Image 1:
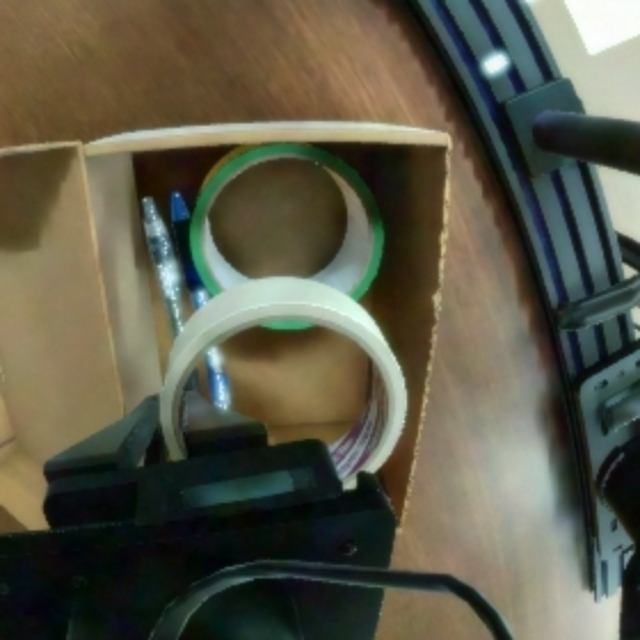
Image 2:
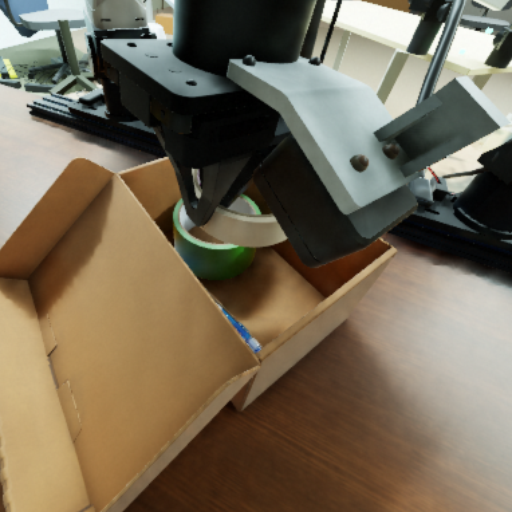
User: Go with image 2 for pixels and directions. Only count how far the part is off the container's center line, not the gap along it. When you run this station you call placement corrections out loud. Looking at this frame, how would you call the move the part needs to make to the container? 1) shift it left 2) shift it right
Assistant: 1
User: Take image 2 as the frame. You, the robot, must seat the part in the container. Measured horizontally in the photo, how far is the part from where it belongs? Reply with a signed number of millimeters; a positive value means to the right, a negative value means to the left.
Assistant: +1.8 mm
